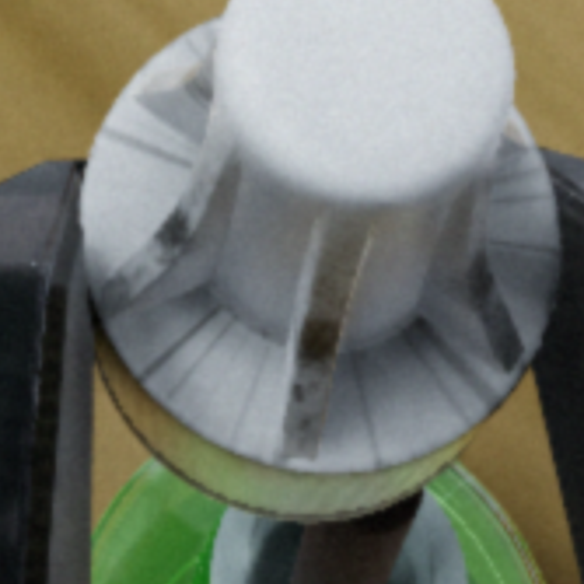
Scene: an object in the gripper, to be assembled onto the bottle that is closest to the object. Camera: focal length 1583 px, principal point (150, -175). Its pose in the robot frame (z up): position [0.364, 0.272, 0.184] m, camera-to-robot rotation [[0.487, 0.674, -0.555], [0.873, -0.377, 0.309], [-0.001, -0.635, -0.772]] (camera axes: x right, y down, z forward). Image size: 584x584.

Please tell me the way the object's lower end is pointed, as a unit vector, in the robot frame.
[-0.14, 0.08, -0.99]
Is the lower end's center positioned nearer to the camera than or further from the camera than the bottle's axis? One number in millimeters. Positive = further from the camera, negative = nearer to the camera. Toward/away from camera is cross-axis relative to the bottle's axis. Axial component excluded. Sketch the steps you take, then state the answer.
Lower end at (297, 291), bottle at (372, 477)
Gap along the axis ≈ 6.8 mm
Pushed straight on, it lands at (291, 330)
Its miss has a component of 115.3 px further from the camera
Scale that way ≈ 14.41 px/mm
Offset = 115.3 / 14.41 = 8.0 mm
=> 8.0
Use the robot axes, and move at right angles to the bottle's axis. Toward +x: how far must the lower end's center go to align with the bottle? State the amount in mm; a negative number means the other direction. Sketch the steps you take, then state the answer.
Move to the right ≈ 7.6 mm, along [0.73, 0.68, 0.00]
Move further from the camera ≈ -8.0 mm, along [-0.68, 0.73, 0.00]
x: 7.6 × 0.73 + -8.0 × -0.68 = 11.0 mm
=> 11.0
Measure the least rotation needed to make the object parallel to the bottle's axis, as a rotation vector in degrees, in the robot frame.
[-5, -8, 0]
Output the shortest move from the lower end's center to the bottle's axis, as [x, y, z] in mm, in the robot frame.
[11.0, -0.6, 0.0]
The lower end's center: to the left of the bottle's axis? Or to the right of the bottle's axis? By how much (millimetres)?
7.6 mm left
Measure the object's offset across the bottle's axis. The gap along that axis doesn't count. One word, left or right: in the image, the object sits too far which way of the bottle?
left
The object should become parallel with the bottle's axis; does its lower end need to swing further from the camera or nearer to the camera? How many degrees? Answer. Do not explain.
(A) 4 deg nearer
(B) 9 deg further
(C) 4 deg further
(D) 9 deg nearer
D
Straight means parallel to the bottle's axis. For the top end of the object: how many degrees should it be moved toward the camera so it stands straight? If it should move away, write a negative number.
-9°
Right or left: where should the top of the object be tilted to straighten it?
left
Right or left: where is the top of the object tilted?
right
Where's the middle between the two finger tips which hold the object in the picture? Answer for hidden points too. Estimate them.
(294, 184)
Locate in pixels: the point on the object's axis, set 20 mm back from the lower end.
(323, 202)
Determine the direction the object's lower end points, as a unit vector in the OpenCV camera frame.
[0.01, 0.50, 0.86]
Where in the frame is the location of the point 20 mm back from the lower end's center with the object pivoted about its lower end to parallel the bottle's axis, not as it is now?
(322, 148)
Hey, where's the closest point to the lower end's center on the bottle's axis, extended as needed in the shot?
(384, 442)
